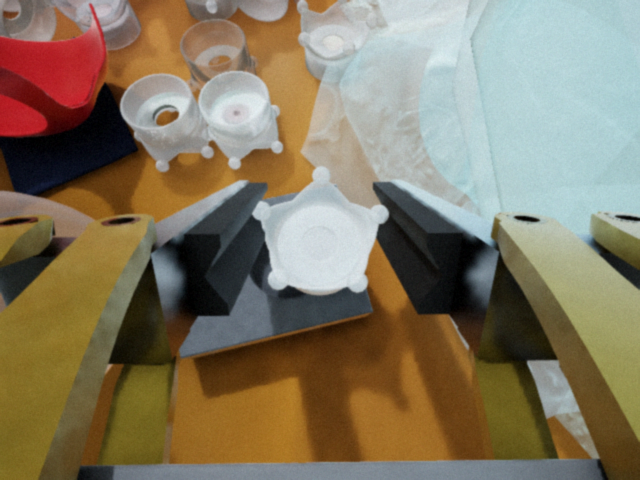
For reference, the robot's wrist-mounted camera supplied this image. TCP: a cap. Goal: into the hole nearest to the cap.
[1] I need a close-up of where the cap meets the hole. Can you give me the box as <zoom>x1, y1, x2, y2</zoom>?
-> <zoom>220, 150, 450, 380</zoom>
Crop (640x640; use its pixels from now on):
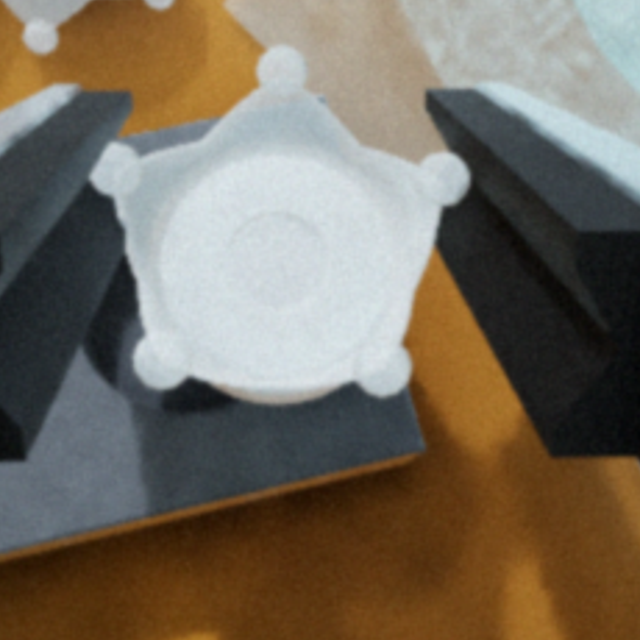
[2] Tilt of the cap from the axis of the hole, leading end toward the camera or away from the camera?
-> toward
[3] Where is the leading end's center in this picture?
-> (277, 288)
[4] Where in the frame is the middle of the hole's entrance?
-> (187, 298)
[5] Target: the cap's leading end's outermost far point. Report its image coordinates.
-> (255, 185)
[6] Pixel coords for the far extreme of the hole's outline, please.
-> (170, 194)
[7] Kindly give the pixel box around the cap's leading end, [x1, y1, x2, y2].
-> [161, 184, 392, 403]
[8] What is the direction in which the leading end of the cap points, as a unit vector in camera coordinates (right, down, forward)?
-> [0.00, 0.35, 0.94]
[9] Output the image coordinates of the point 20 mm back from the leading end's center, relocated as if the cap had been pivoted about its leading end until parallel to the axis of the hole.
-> (277, 250)
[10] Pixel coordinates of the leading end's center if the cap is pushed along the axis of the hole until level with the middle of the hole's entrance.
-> (277, 298)
